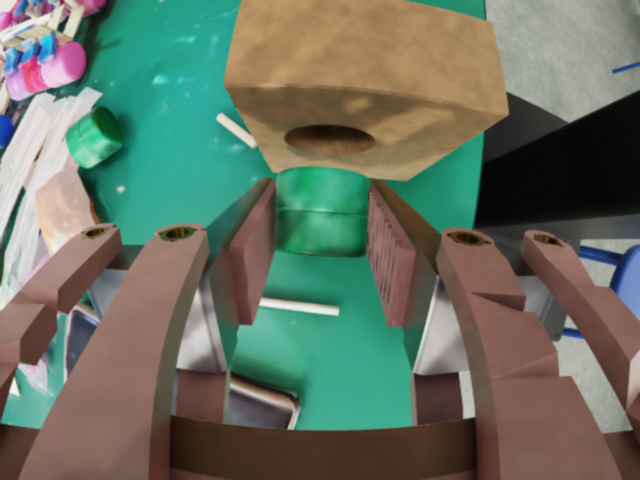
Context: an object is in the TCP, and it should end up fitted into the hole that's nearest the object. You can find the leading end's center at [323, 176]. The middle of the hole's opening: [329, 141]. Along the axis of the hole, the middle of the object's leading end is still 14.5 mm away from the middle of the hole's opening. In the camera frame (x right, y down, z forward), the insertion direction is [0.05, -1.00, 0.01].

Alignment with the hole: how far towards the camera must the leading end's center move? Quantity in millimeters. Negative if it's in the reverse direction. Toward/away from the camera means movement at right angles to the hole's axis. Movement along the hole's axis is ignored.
-5.6
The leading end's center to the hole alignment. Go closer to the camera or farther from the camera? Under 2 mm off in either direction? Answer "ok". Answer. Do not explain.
Farther
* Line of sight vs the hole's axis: 71°
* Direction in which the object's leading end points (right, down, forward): [0.07, -1.00, -0.01]
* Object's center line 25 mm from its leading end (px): [318, 249]
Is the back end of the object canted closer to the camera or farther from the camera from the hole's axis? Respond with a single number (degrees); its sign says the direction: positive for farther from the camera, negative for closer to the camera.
1
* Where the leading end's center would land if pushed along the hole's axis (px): [325, 136]
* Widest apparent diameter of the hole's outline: 92 px
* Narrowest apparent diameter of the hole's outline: 29 px
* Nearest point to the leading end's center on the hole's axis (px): [327, 179]
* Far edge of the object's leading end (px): [323, 183]
